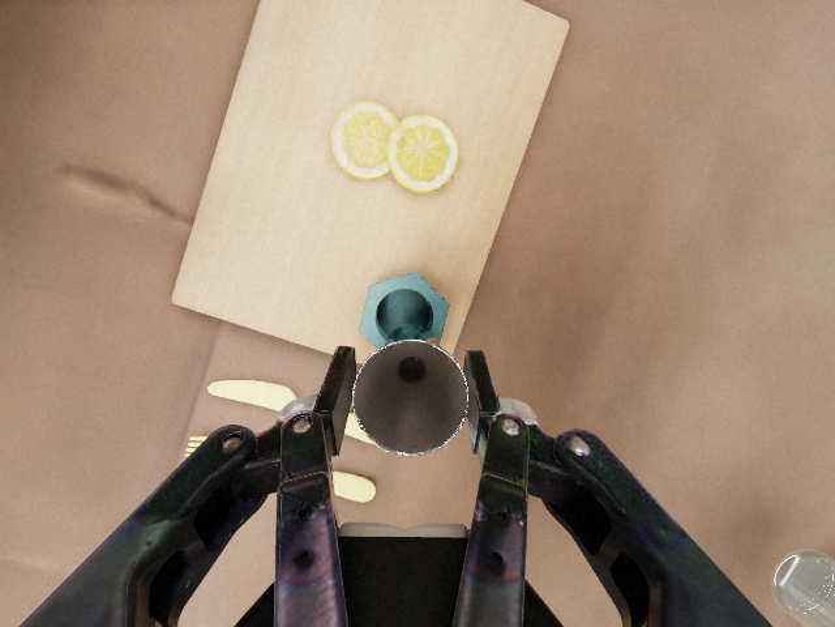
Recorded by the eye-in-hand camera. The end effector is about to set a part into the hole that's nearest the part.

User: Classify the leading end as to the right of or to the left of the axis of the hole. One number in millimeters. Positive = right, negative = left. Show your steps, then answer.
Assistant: Leading end at (412, 353), hole at (404, 317)
Gap along the axis ≈ 5.9 mm
Pushed straight in, it lands at (411, 351)
Its miss has a component of 7.0 px right
Scale that way ≈ 1.29 px/mm
Offset = 7.0 / 1.29 = 5.4 mm
=> 5.4
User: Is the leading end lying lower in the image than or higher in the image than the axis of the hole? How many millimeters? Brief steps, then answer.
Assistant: Leading end at (412, 353), hole at (404, 317)
Gap along the axis ≈ 5.9 mm
Pushed straight in, it lands at (411, 351)
Its miss has a component of 33.9 px toward the bottom of the picture
Scale that way ≈ 1.28 px/mm
Offset = 33.9 / 1.28 = 26.5 mm
=> Lower, 26.5 mm
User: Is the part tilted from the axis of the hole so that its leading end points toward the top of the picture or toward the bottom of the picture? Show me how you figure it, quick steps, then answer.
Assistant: Leading end at (412, 353)
50 mm back along its center line: (411, 366)
If it were straight, that would be at (416, 370)
The difference has a component of 4.3 px toward the top of the picture
At about 1.62 px/mm, that's 4.3 / 1.62 = 2.7 mm
Its back end leans asin(2.7 / 50) = 3° that way, so its leading end points toward the bottom of the picture
=> Down
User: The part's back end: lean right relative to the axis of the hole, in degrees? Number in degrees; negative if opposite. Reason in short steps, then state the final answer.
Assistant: Leading end at (412, 353)
50 mm back along its center line: (411, 366)
If it were straight, that would be at (416, 370)
The difference has a component of 4.9 px left
At about 1.65 px/mm, that's 4.9 / 1.65 = 3.0 mm
Its back end leans asin(3.0 / 50) = 3° that way, so its leading end points right
=> -3
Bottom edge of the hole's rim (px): (404, 346)
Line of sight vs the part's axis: 9 degrees
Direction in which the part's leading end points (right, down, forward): [-0.01, -0.03, 1.00]
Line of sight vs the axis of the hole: 6 degrees
